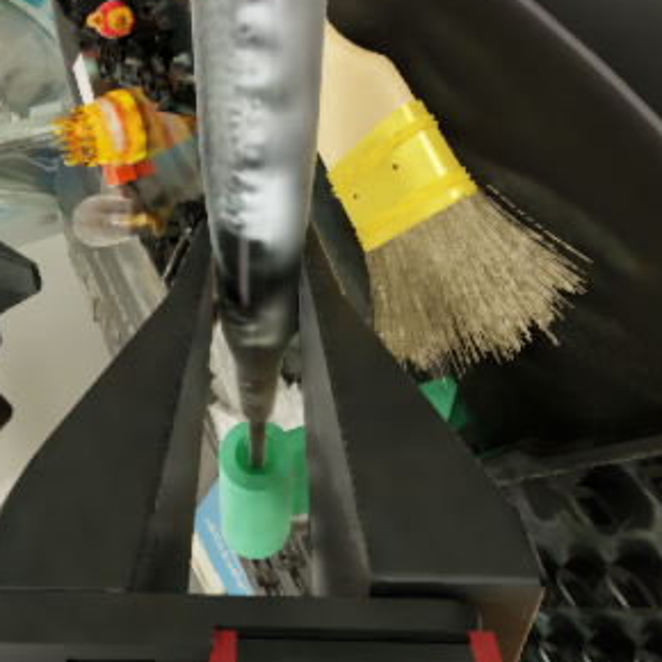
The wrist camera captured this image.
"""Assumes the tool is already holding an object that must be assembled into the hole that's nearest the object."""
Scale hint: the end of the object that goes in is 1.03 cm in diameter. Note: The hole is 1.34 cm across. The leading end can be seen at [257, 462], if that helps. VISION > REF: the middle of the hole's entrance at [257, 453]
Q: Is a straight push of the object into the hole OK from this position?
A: Not yet. Swing the object's back end 2.6° nearer to the camera, pivoting on its leading end. Shift the object 4.5 mm further from the camera. Then guide it straight in.
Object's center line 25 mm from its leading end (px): [257, 401]
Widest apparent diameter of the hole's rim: 46 px
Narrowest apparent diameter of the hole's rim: 43 px
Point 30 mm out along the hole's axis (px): [258, 384]
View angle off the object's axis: 34.3°
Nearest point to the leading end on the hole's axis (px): [257, 447]
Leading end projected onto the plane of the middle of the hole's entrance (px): [257, 468]
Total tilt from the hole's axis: 2.7°
